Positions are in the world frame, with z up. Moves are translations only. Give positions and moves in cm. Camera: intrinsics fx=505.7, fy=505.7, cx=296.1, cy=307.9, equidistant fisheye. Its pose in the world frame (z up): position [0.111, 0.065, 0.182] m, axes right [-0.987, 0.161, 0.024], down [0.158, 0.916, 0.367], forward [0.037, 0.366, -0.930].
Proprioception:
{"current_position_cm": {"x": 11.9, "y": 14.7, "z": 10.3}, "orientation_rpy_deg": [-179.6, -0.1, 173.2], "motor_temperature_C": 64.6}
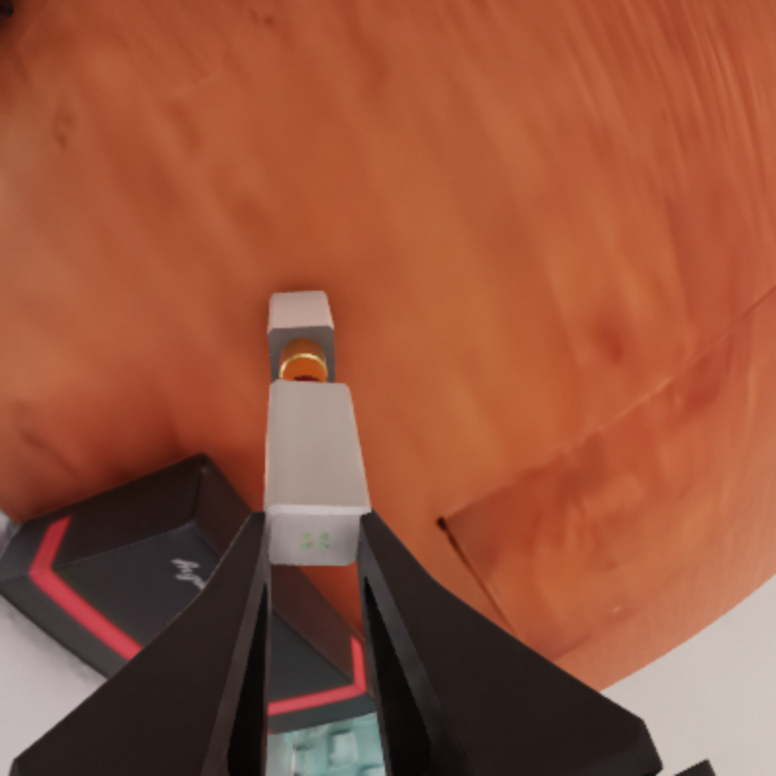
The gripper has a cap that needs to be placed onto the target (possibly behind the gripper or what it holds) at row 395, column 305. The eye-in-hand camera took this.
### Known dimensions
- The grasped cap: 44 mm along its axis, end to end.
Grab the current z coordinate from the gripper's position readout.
10.3
